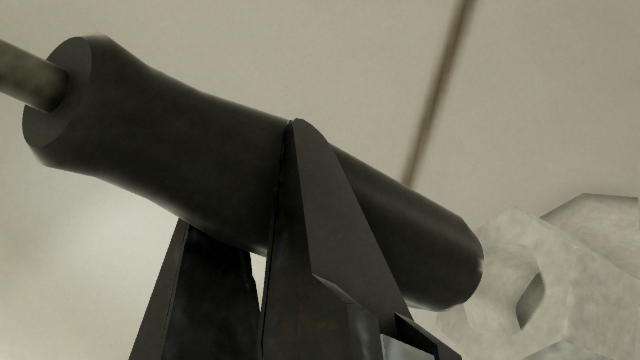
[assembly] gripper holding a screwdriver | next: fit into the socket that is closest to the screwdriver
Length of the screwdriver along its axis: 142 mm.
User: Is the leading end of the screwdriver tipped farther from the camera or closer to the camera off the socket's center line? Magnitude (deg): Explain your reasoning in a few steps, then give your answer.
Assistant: Leading end at [447, 268]
50 mm back along its center line: [251, 179]
If it were straight, that would be at [227, 178]
The difference has a component of 21.2 px closer to the camera
At about 3.87 px/mm, that's 21.2 / 3.87 = 5.5 mm
Its back end leans asin(5.5 / 50) = 6° that way, so its leading end points farther from the camera
Answer: 6 degrees farther
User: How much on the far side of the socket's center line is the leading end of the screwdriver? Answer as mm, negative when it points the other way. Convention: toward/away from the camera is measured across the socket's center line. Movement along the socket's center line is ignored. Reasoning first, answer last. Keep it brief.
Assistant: Leading end at [447, 268], socket at [500, 288]
Gap along the axis ≈ 23.7 mm
Pushed straight in, it lands at [521, 298]
Its miss has a component of 23.4 px closer to the camera
Scale that way ≈ 4.14 px/mm
Offset = 23.4 / 4.14 = 5.7 mm
Answer: -5.7
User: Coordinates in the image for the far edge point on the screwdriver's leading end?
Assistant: [414, 254]
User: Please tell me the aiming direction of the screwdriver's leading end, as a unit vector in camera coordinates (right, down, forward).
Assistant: [0.65, 0.32, 0.69]
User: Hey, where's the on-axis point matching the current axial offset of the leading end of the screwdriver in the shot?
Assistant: [426, 258]
